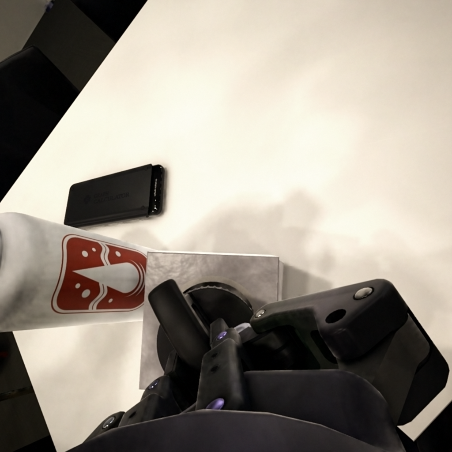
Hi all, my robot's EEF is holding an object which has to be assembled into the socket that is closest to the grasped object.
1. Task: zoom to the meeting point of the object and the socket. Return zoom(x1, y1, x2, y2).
zoom(120, 250, 280, 410)
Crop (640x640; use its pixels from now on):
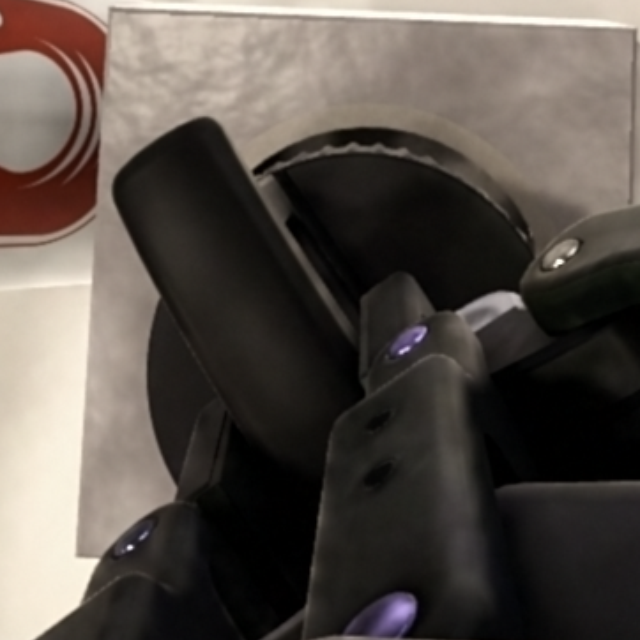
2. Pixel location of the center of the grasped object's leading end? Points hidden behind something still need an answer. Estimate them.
(358, 330)
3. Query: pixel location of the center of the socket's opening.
(367, 310)
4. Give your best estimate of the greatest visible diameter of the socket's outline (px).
372 px
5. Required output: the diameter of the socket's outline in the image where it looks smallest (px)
361 px
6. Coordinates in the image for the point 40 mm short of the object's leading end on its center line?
(355, 400)
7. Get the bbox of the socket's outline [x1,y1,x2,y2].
[185, 126, 549, 499]
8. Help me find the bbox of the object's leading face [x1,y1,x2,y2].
[172, 143, 540, 525]
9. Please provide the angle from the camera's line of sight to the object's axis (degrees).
14°
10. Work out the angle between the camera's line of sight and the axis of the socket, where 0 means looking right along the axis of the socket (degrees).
17°
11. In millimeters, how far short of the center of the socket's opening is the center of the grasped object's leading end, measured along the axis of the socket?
15.3 mm
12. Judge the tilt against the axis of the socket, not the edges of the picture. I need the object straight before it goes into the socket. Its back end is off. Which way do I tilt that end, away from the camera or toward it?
Away from the camera.
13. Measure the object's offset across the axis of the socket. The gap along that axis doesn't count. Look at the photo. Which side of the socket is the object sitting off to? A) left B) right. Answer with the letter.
A
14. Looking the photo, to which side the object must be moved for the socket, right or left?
Right
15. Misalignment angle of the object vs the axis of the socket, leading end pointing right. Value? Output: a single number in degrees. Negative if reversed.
-2
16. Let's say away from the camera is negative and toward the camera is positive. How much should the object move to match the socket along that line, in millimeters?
-0.8 mm
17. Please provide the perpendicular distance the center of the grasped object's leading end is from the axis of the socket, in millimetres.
1.2 mm
